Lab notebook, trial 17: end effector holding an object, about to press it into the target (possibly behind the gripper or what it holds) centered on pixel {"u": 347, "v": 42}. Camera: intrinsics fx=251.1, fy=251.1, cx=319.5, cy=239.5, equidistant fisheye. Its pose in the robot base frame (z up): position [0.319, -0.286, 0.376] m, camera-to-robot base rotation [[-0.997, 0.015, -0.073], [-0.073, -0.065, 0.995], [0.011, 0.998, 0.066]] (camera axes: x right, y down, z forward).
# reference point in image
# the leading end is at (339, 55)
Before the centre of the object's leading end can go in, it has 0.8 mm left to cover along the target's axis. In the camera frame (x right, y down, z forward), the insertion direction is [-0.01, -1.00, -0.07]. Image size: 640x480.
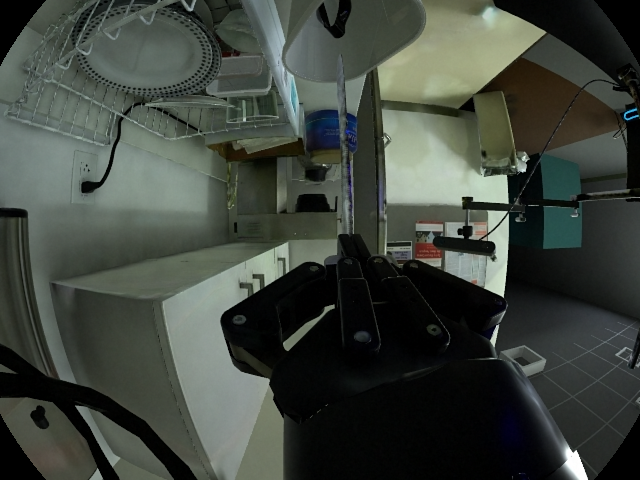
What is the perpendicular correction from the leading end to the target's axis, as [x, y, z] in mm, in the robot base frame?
[-4.5, -21.5, 0.0]
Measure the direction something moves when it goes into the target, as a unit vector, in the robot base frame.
[0.00, 0.00, -1.00]
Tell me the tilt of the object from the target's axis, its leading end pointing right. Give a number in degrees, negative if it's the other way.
-1
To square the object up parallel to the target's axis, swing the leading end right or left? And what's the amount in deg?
Right, 1 deg
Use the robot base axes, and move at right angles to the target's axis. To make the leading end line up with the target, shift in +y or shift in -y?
-y
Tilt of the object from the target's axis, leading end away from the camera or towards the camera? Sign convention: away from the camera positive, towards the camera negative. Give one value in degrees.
13
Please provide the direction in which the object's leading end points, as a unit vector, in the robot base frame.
[-0.03, 0.22, -0.97]
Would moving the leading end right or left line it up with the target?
Right
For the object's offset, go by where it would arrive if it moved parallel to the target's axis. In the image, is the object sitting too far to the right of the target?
No
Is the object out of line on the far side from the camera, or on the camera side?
On the far side from the camera, 20 mm.
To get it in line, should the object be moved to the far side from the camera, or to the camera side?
To the camera side, 20 mm.
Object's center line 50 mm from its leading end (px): (342, 88)
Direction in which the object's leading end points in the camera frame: [0.00, -0.99, 0.16]
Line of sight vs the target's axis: 49 deg
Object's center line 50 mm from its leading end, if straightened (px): (341, 94)
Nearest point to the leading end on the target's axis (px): (347, 43)
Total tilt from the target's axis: 13 deg
